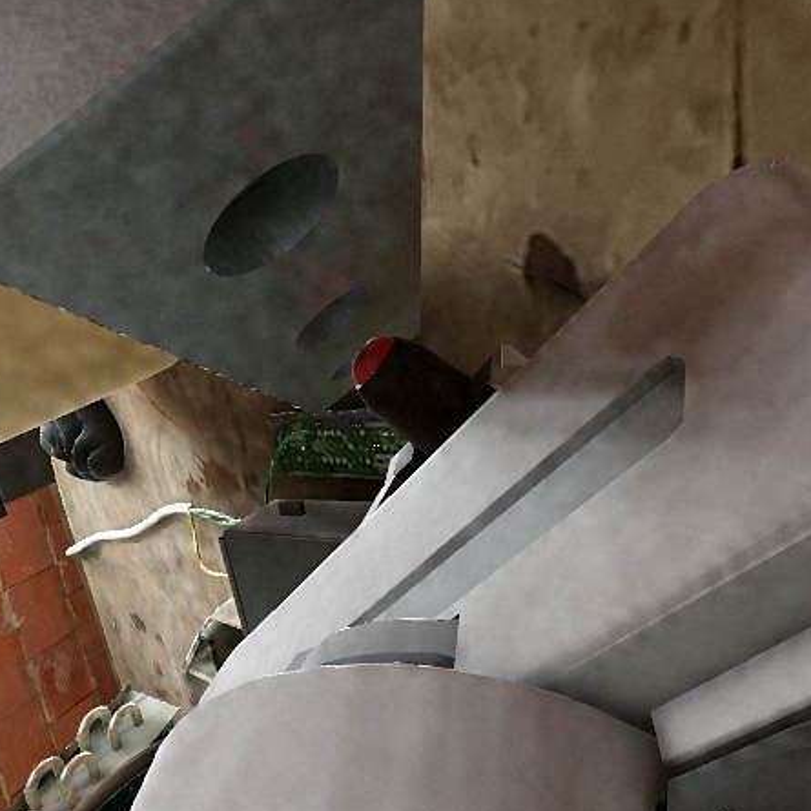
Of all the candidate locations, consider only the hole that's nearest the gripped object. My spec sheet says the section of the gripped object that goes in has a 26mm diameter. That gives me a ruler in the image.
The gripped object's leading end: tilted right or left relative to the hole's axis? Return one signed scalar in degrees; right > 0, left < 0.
-14
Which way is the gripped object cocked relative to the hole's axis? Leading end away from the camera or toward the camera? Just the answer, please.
Toward
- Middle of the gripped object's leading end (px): (359, 350)
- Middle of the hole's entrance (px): (333, 318)
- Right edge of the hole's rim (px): (371, 286)
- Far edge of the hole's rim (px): (341, 327)
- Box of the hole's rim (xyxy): [295, 284, 371, 349]
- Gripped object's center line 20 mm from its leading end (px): (412, 389)
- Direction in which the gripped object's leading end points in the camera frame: [-0.80, -0.58, -0.17]
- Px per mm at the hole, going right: 3.3
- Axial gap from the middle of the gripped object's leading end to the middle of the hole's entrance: 13.1 mm
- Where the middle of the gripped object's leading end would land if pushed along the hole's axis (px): (333, 318)
